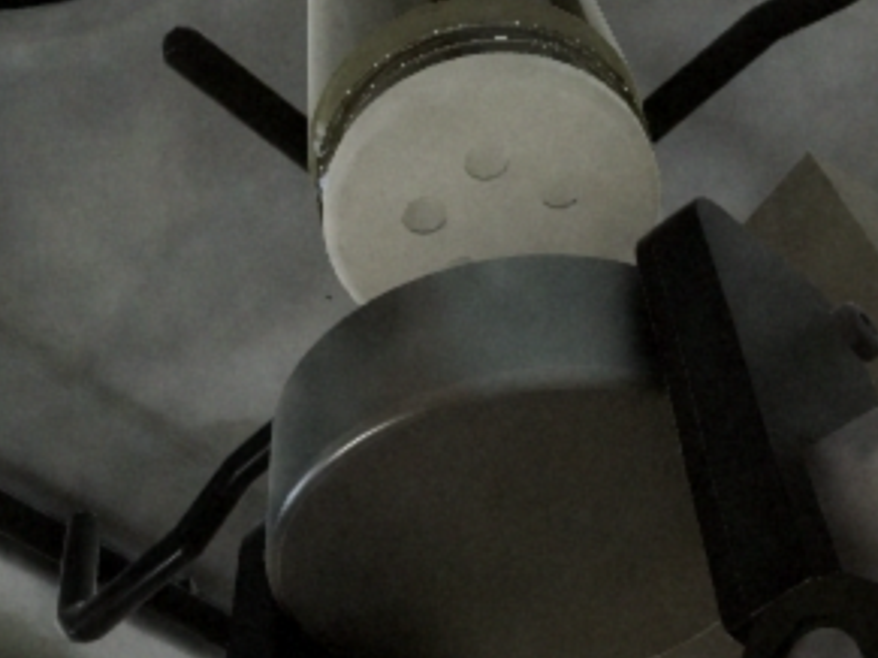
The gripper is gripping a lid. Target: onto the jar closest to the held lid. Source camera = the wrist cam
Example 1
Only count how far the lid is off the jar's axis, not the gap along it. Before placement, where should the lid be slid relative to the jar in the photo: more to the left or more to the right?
It should be slid more to the right.
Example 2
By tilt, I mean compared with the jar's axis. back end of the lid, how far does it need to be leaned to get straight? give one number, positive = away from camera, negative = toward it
-7.6°
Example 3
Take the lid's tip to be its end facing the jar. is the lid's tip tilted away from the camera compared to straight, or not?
no
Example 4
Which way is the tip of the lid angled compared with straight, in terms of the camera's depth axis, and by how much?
Toward the camera, 7.6°
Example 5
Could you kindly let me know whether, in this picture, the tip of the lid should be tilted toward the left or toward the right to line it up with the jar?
The tip should be tilted toward the left.
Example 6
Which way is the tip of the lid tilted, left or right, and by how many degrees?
Right, 3.2 degrees
